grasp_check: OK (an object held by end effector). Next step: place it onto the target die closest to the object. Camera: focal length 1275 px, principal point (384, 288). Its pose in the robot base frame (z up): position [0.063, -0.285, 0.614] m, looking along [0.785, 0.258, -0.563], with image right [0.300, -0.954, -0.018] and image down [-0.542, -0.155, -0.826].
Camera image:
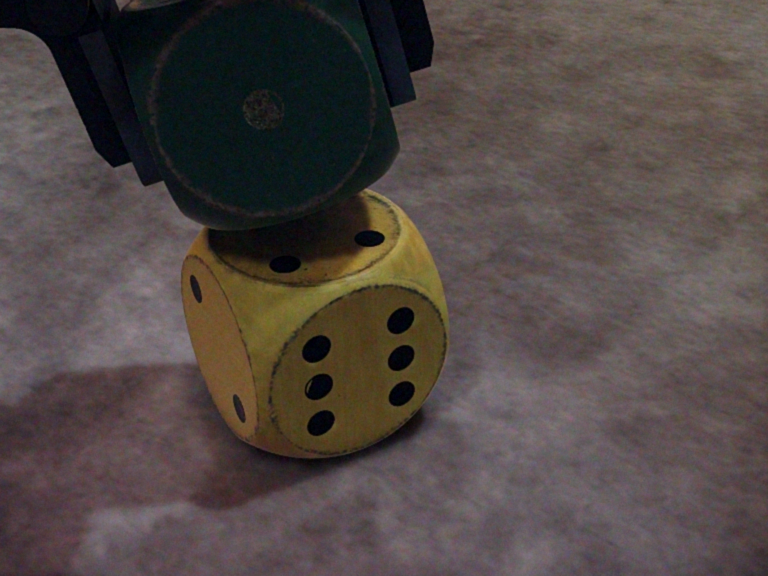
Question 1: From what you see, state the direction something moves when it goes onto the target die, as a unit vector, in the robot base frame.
[0.00, 0.00, -1.00]
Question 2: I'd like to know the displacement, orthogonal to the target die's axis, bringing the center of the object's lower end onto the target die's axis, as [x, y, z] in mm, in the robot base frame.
[-1.9, -2.6, 0.0]
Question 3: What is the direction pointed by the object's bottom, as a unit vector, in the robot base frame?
[-0.10, -0.31, -0.94]
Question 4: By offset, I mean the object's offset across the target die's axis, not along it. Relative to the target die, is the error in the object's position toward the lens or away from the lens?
Away from the lens
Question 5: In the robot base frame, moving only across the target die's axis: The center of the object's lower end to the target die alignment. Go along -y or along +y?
-y
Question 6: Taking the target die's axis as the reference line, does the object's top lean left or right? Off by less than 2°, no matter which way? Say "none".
Left
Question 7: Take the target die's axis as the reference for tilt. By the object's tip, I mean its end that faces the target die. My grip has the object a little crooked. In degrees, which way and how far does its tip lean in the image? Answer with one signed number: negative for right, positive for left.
-14.5°
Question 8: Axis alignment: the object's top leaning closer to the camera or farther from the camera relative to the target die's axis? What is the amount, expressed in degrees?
Farther, 12.7°
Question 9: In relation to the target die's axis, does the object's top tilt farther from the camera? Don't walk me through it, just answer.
Yes
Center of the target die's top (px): (307, 229)
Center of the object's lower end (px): (297, 187)
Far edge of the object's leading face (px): (300, 156)
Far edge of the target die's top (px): (303, 178)
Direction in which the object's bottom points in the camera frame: [0.29, 0.88, 0.37]
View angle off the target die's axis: 58.5°
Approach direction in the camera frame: [0.02, 0.83, 0.56]
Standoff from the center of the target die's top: 9.7 mm
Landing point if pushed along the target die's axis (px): (299, 224)
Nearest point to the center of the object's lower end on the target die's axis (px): (305, 193)
